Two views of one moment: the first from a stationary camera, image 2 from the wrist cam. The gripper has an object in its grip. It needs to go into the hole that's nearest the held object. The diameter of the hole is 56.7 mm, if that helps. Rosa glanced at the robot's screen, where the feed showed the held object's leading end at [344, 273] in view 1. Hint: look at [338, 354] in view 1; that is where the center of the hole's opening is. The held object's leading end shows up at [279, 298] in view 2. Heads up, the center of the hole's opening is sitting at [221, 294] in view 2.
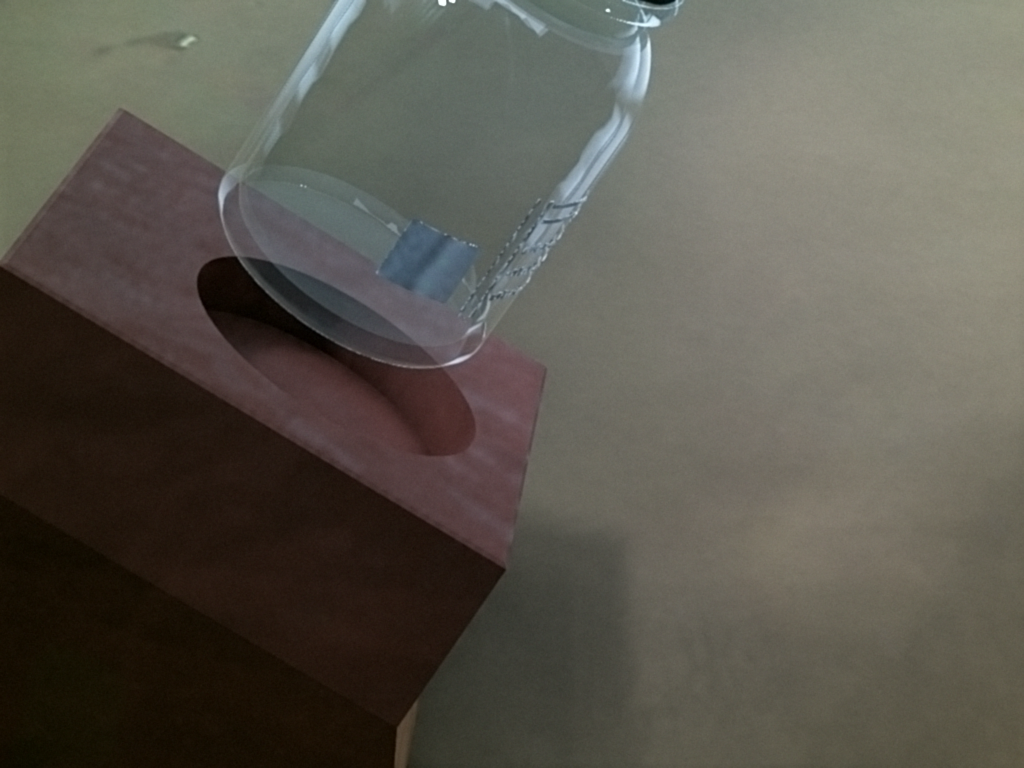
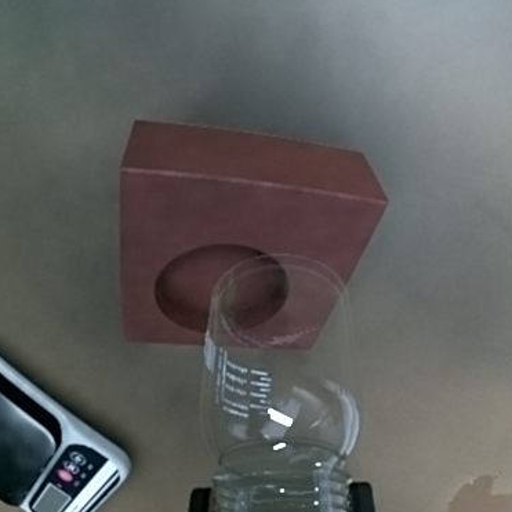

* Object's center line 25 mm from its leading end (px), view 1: [414, 169]
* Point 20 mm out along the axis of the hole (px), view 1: [396, 263]
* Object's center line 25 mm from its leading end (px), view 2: [280, 349]
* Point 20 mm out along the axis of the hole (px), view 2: [224, 333]
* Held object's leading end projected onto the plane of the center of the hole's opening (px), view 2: [278, 289]
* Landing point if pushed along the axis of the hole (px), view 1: [330, 295]
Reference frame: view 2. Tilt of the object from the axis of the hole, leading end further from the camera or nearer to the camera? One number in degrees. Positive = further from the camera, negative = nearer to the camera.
1
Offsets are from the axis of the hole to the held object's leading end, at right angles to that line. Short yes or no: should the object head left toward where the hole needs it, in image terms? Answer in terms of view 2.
Yes
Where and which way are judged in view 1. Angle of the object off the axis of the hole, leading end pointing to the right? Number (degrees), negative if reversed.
-1
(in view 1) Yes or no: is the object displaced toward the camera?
No
